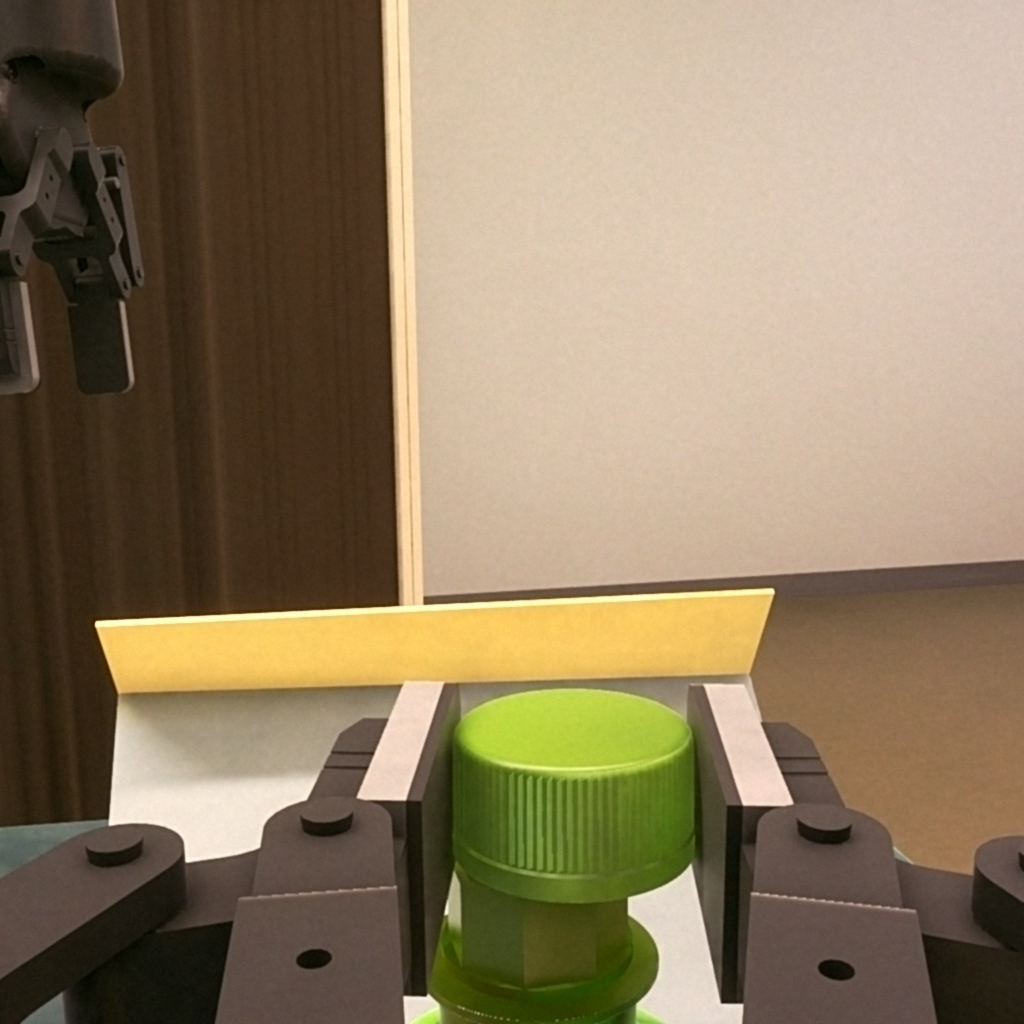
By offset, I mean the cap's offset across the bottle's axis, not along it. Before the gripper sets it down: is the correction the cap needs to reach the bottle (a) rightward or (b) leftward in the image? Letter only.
b
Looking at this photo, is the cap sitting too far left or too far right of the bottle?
It's sitting too far right.
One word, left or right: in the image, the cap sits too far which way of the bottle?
right
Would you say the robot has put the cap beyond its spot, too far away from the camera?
No
